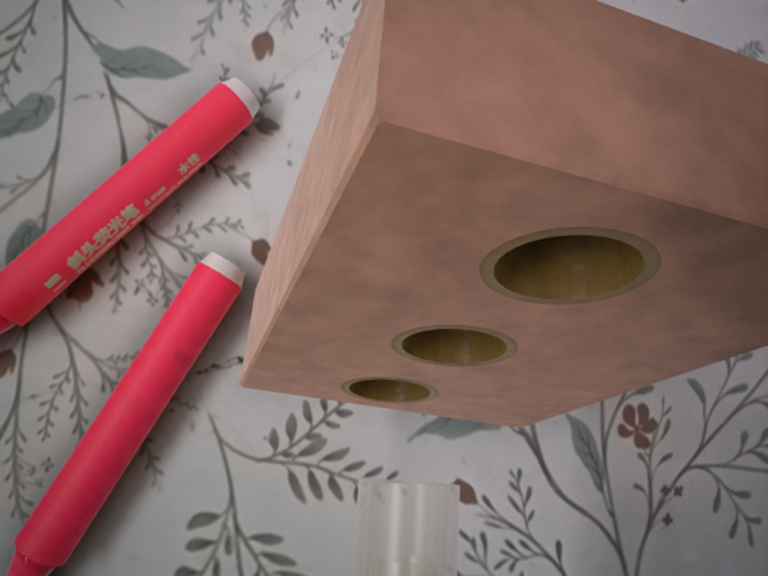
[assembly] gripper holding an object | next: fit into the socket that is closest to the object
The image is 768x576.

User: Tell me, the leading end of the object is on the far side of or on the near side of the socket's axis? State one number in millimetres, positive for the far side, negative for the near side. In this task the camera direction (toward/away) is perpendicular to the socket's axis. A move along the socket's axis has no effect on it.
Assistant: -5.9
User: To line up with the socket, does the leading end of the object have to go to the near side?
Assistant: No
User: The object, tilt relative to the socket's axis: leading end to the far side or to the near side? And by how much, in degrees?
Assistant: 8° to the near side
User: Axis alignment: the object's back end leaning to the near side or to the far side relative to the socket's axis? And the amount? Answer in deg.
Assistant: 8° to the far side
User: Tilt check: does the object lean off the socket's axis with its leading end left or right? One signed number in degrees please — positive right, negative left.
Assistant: 0
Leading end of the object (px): (409, 481)
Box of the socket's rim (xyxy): [401, 328, 507, 363]
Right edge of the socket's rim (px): (507, 349)
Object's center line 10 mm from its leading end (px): (405, 553)
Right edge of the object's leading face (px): (459, 484)
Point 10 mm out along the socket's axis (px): (452, 404)
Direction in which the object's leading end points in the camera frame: [0.06, -0.96, 0.29]
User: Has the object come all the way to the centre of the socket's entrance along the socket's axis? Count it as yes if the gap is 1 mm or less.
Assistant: No
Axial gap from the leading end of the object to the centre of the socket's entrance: 23.6 mm
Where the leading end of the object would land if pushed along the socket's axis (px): (416, 334)
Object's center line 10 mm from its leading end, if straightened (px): (405, 553)
